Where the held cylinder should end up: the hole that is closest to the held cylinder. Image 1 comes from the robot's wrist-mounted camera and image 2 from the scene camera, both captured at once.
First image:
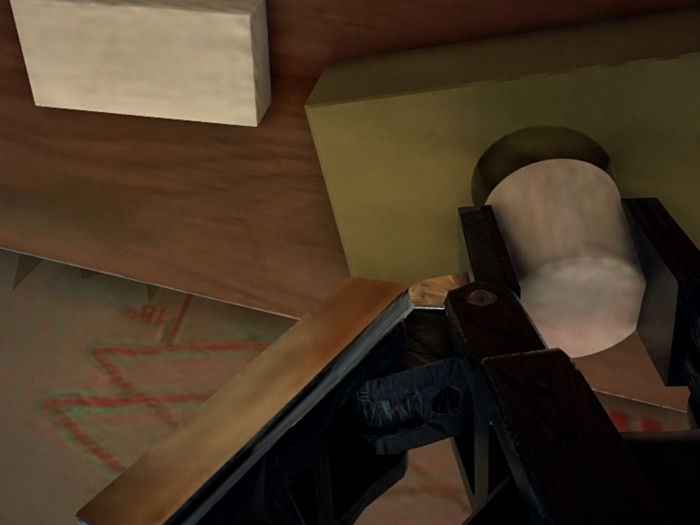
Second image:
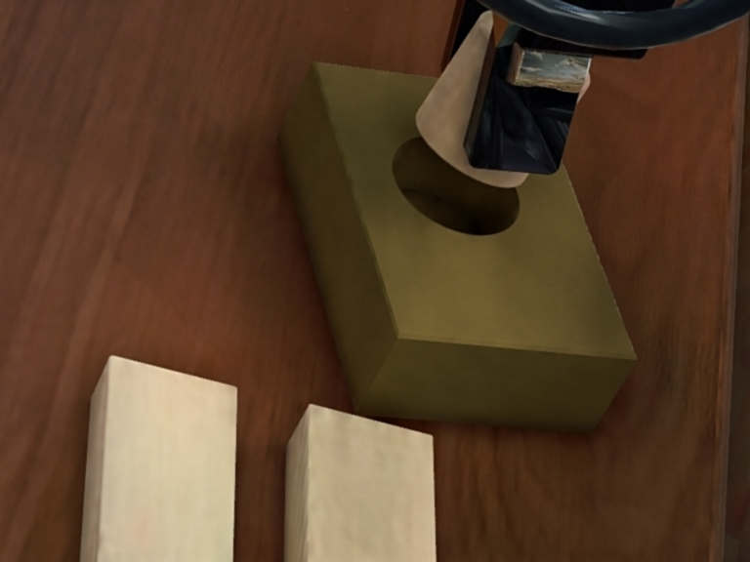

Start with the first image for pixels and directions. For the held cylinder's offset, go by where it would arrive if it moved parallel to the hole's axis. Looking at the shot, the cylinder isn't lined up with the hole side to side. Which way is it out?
Right
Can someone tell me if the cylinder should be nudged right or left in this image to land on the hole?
It should be nudged left.
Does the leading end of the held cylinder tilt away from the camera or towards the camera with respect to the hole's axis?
Towards
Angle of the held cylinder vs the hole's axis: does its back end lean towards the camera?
No
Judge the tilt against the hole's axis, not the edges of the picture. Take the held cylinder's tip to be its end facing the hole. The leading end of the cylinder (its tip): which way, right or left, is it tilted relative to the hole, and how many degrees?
Left, 9°
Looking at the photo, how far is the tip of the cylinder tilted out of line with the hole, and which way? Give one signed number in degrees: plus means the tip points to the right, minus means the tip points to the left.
-9°
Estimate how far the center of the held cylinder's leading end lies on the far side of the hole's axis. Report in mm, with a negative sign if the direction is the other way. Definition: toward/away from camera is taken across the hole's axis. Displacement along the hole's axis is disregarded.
-0.6
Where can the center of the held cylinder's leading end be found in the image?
(549, 210)
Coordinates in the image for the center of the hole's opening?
(542, 188)
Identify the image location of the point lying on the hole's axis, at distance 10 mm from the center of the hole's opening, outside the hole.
(542, 212)
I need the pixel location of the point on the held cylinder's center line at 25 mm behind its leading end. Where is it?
(571, 296)
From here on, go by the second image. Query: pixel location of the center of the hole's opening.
(456, 184)
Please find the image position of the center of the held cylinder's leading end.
(469, 147)
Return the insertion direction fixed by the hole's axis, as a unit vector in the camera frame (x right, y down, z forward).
[-0.36, 0.68, 0.64]
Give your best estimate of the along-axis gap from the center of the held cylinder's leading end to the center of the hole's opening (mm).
10.4 mm
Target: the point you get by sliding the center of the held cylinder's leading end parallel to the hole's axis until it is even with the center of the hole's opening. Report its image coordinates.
(452, 179)
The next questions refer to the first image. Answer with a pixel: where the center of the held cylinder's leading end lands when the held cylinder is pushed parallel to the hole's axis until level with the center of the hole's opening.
(549, 186)
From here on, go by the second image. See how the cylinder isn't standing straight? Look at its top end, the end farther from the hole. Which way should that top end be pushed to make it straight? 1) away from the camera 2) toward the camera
2
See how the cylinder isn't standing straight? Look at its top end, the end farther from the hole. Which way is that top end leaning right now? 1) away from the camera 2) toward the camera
1
